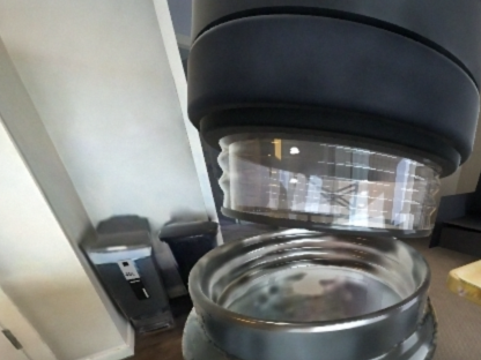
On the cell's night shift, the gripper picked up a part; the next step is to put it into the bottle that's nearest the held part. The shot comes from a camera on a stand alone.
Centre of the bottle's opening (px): [317, 256]
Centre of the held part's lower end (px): [330, 222]
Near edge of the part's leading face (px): [338, 234]
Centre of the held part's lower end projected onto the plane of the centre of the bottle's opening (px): [330, 247]
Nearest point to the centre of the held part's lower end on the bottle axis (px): [316, 229]

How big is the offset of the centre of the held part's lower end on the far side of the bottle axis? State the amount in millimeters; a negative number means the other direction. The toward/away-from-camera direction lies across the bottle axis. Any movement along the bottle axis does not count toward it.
8

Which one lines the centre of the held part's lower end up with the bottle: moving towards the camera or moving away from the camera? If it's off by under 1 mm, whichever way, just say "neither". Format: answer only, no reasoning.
Towards

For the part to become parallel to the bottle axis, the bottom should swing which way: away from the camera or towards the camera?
Away

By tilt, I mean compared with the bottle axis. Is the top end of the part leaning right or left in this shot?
Right.

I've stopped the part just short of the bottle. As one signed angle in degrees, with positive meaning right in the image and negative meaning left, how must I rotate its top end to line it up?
-5.8°
